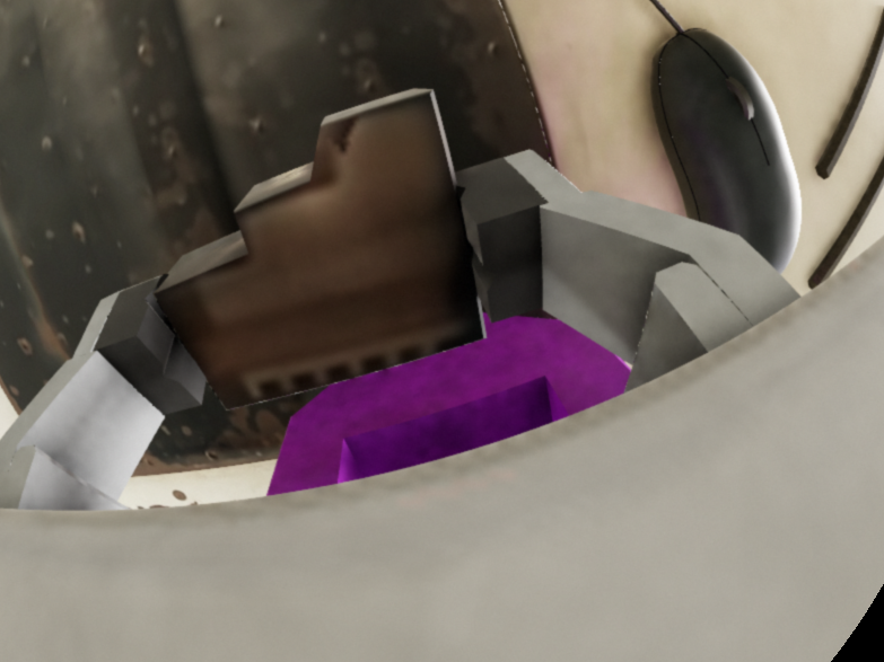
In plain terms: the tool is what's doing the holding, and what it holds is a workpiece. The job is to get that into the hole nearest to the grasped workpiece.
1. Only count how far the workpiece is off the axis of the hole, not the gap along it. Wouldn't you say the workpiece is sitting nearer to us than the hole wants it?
Yes
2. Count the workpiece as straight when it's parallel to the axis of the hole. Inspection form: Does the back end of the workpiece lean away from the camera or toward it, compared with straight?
The back end leans 9° toward the camera.
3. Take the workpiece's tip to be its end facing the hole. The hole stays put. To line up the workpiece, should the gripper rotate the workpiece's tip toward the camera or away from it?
Rotate the tip 9° toward the camera.
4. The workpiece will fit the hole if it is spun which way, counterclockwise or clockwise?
clockwise
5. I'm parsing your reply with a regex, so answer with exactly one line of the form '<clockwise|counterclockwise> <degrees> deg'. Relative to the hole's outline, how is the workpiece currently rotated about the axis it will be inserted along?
counterclockwise 2 deg
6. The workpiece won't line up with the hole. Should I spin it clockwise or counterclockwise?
Spin it 2° clockwise.
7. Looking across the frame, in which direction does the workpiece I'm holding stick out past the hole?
To the left.
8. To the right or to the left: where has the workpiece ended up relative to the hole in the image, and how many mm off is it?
To the left, 12.3 mm
